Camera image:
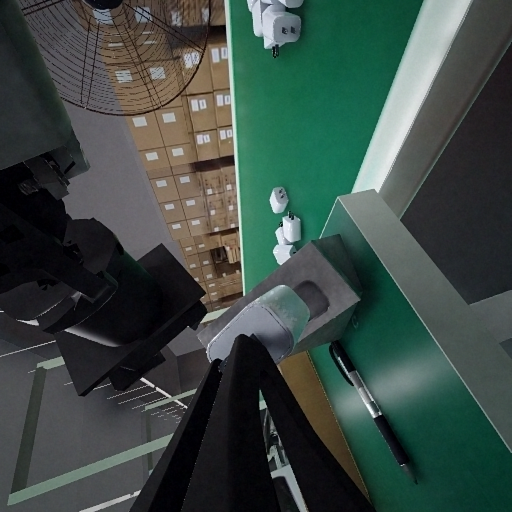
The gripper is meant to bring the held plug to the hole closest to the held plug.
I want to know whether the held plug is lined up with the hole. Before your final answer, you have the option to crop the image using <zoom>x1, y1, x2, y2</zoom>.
<zoom>180, 200, 360, 380</zoom>
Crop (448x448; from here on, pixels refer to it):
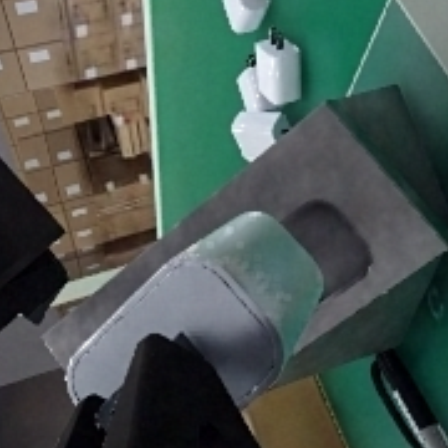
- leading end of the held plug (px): (235, 295)
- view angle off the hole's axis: 18°
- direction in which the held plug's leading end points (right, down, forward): [0.36, -0.07, 0.93]
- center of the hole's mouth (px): (300, 264)
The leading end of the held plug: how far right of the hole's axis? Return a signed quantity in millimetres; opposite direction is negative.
-2.3
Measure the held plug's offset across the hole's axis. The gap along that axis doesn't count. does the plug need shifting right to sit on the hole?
yes
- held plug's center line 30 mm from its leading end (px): (192, 341)
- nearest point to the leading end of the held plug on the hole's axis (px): (244, 348)
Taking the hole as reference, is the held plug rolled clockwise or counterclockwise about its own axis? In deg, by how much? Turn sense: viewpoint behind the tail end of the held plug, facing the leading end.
counterclockwise, 5°
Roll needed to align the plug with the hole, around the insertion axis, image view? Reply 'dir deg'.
cw 5
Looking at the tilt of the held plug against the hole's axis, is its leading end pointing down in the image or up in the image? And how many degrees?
0°
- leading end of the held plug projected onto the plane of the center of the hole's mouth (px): (294, 229)
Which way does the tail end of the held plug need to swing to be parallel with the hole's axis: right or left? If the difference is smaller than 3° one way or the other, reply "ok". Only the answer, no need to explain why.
ok
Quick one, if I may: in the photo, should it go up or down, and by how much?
Down, 12.8 mm
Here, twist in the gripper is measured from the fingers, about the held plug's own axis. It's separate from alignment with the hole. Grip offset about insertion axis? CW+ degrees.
-6°
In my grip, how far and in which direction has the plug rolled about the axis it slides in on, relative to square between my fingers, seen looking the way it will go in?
6° counterclockwise
